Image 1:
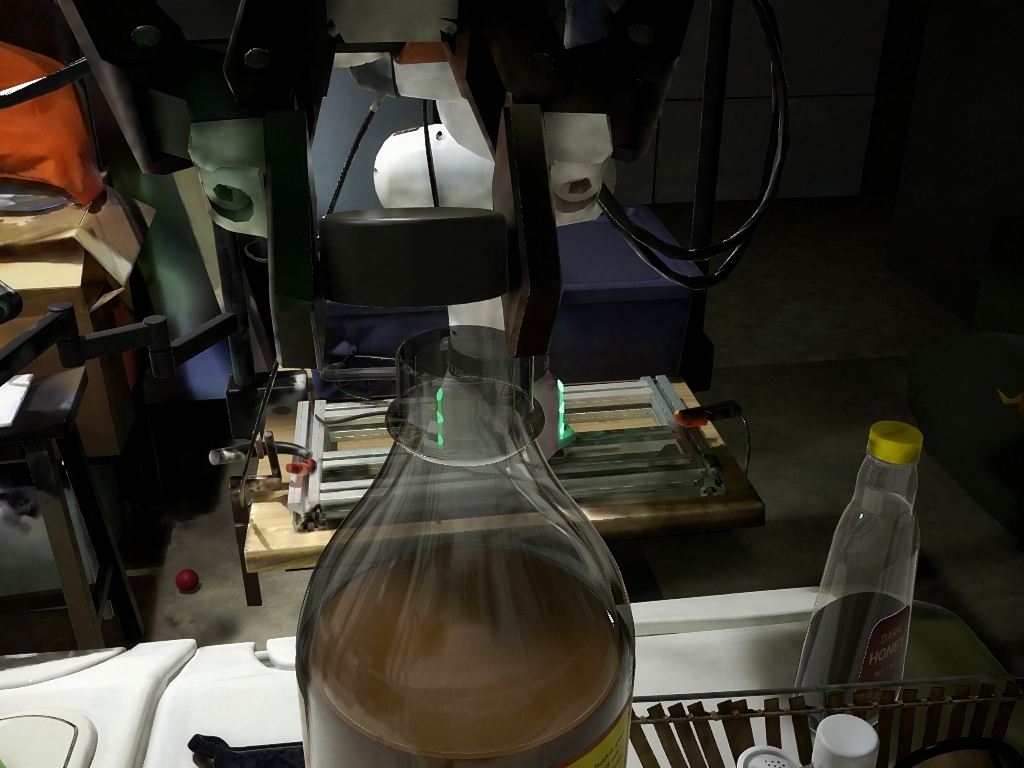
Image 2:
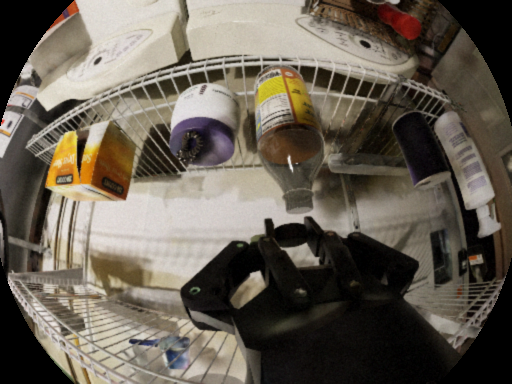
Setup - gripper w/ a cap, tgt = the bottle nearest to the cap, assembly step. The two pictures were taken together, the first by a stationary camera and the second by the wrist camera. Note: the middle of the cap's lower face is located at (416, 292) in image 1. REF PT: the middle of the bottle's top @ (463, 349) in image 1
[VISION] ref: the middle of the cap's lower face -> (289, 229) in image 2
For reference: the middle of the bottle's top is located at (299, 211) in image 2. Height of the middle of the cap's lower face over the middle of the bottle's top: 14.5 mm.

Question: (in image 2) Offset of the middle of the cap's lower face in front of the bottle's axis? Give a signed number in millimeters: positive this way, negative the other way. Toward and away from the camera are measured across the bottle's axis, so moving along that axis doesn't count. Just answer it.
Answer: -6.5

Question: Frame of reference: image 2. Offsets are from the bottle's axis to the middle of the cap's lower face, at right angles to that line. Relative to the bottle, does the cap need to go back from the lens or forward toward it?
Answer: Forward toward the lens, 6.5 mm.

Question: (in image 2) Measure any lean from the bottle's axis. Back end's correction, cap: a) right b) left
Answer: b

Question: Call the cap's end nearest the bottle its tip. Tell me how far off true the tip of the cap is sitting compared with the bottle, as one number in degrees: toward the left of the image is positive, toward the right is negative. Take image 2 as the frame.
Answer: 4°

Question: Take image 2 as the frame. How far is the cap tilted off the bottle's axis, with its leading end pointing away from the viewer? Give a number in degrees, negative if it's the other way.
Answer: 12

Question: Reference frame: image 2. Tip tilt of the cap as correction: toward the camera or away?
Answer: As correction, the tip should be tilted 12° toward the camera.

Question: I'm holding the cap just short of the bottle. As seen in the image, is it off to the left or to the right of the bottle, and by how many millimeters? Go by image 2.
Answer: To the left, 10.1 mm

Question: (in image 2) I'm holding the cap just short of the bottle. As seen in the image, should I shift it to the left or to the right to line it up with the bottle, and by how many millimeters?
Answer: To the right, 10.1 mm
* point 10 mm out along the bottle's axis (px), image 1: (462, 296)
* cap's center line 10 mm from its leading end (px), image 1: (413, 230)
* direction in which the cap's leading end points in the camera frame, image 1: [0.02, 0.97, 0.24]
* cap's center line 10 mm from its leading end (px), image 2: (291, 240)
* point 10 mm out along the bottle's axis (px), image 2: (300, 222)
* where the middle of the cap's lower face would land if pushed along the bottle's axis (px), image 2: (288, 214)
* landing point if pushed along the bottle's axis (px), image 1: (419, 373)
